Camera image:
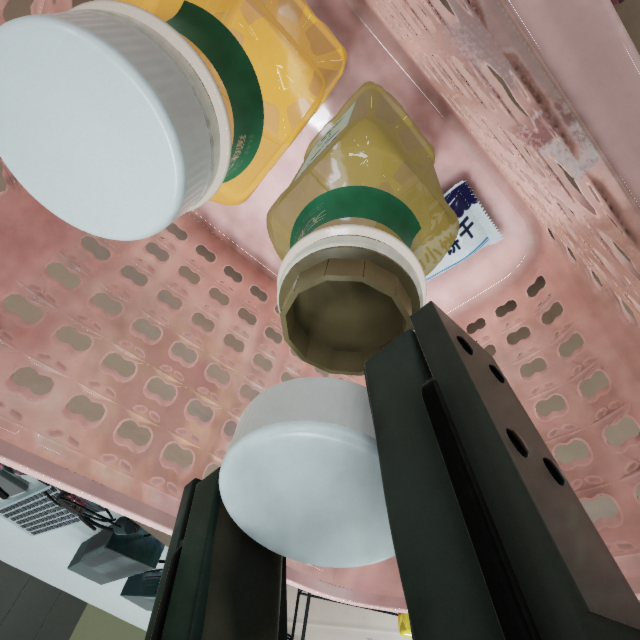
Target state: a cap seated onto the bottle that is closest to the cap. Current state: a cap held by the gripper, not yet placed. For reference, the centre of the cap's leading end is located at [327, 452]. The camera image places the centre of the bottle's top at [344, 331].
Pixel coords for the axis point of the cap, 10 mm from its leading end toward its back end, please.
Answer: [320, 494]
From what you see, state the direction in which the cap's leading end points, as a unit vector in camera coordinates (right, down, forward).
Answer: [0.15, -0.45, 0.88]
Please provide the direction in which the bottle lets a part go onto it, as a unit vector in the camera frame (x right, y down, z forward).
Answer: [0.14, -0.63, 0.76]
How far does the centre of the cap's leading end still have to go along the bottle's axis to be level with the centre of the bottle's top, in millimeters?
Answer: 28 mm
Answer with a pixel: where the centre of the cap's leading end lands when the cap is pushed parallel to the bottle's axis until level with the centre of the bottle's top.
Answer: [340, 357]
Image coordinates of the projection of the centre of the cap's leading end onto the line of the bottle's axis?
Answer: [331, 426]
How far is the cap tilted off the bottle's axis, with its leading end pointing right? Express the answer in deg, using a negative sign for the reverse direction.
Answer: 1
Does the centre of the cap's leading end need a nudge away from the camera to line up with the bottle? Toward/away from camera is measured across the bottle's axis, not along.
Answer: no
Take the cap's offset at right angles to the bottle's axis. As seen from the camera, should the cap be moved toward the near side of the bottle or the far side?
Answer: near
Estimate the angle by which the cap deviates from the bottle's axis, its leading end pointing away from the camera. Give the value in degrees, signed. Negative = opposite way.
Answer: 12
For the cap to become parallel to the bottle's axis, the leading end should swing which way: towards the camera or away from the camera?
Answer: towards
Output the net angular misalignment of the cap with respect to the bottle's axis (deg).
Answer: 12
